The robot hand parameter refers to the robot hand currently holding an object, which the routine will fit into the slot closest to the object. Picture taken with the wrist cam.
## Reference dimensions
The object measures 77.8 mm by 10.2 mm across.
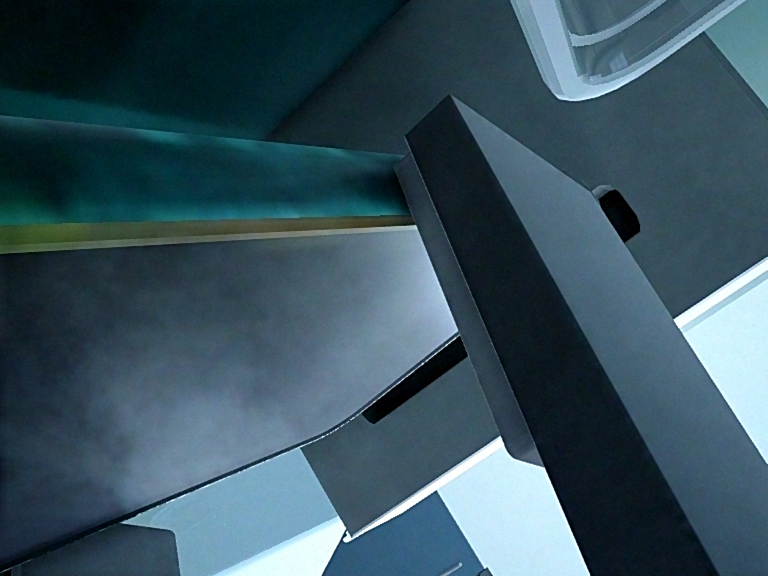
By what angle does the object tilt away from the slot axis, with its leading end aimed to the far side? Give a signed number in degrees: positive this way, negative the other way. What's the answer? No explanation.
-3
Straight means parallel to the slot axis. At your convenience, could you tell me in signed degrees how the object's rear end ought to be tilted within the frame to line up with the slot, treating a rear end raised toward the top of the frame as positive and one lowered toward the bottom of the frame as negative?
+5°
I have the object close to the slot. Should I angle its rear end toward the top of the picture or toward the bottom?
Top
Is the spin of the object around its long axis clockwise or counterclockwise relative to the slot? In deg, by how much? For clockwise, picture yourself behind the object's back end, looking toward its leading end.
Counterclockwise, 1 degree
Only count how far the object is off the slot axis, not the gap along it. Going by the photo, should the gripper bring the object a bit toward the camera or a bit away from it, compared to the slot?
A bit away from the camera, 3.9 mm.
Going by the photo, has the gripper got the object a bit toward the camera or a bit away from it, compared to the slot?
A bit toward the camera, 3.9 mm.
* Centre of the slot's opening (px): (481, 310)
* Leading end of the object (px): (450, 313)
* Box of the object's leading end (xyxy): [331, 193, 591, 415]
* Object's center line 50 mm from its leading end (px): (312, 348)
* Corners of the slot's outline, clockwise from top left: (342, 381), (608, 178), (645, 227), (369, 427)
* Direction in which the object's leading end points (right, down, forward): [0.48, -0.08, 0.87]
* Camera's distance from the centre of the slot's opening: 20.8 cm
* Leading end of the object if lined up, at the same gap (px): (432, 313)
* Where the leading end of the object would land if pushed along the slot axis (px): (497, 310)
